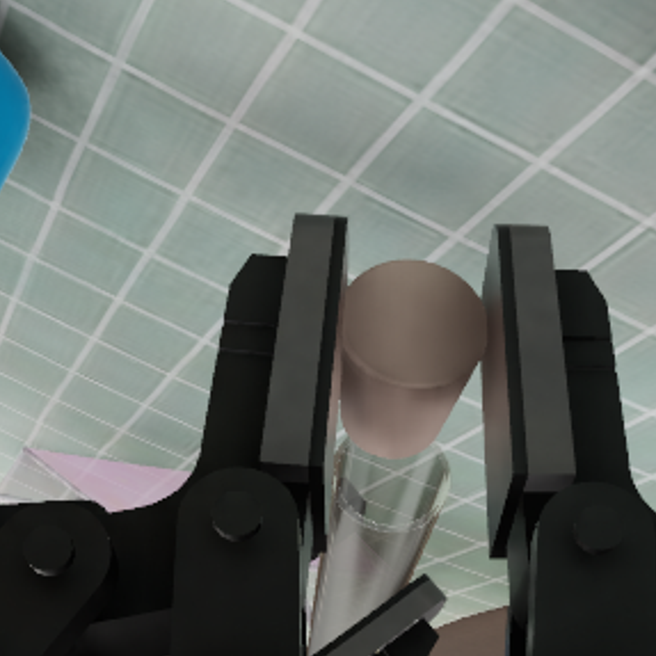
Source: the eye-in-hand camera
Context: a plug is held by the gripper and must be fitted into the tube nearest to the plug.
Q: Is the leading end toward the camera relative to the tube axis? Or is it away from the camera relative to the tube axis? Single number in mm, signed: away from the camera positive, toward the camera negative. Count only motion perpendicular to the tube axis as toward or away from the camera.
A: 4.4
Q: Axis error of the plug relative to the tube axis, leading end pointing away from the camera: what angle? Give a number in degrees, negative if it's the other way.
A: -2
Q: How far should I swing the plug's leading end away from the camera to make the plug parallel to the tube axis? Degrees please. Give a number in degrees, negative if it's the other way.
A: 2
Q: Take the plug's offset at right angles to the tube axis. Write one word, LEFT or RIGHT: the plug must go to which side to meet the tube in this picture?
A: RIGHT
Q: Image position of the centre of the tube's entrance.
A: (391, 474)
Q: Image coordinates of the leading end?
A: (391, 413)
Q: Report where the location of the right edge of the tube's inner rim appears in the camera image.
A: (443, 486)
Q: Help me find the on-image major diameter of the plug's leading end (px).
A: 105 px
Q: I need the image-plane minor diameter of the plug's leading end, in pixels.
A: 92 px
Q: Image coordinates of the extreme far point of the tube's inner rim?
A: (403, 427)
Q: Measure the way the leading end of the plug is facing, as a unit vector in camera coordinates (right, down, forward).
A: [-0.14, 0.68, 0.72]
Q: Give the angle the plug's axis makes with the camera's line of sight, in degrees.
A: 27°
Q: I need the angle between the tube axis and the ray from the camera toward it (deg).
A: 21°
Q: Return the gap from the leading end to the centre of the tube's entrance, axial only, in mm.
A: 13.2 mm
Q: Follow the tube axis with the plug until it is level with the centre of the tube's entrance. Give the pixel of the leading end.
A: (383, 446)
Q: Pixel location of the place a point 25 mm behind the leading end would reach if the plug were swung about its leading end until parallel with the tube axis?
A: (410, 336)
